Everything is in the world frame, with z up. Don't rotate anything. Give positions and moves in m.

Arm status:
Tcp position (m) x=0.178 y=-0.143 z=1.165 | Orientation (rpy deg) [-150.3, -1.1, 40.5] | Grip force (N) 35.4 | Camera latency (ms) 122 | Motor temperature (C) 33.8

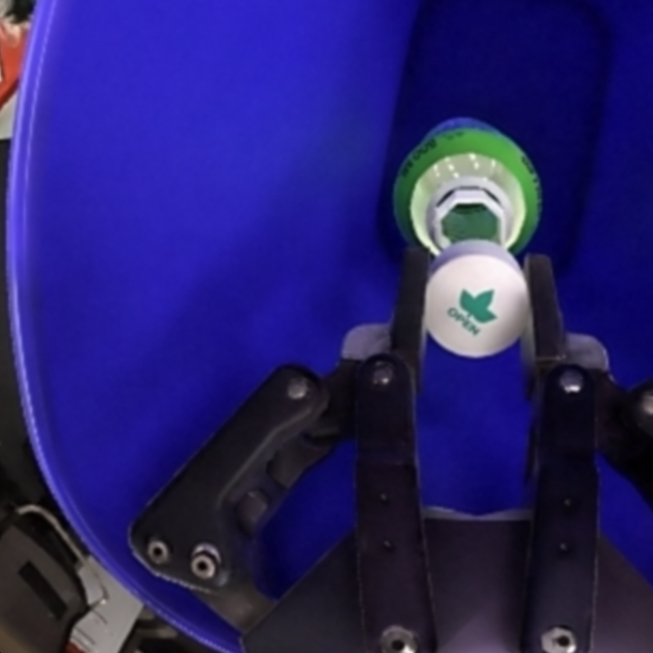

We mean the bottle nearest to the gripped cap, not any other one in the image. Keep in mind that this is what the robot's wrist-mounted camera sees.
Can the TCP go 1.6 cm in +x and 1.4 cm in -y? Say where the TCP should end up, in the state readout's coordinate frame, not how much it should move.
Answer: x=0.194 y=-0.157 z=1.165
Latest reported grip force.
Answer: 35.4 N
